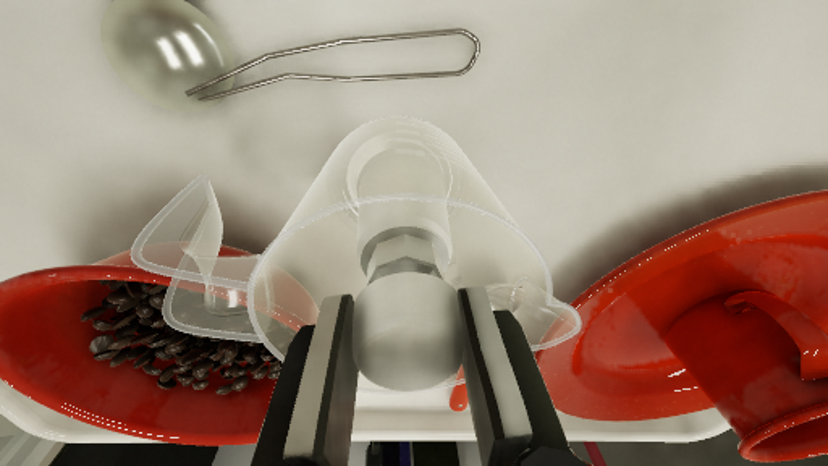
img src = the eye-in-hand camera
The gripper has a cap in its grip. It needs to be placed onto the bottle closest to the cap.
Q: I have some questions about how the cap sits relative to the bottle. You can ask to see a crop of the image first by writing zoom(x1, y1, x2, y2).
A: zoom(290, 200, 510, 420)
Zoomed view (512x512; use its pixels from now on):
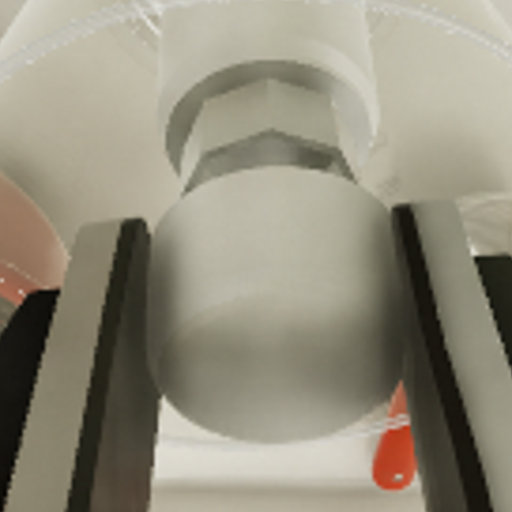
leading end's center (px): (276, 266)
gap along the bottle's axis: 14.2 mm
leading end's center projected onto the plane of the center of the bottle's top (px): (272, 184)
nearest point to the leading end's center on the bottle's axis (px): (276, 281)

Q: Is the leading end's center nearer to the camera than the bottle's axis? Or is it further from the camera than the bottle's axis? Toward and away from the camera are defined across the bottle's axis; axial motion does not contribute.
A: nearer

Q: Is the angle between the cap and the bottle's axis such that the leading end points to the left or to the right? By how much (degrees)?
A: 1 degree right

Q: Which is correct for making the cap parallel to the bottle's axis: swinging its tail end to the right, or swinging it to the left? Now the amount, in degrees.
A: 1 degree right

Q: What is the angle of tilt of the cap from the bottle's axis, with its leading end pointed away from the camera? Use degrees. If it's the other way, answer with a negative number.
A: 4

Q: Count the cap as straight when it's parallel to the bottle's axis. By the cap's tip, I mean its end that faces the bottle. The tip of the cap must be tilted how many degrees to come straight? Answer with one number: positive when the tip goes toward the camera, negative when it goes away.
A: +4°
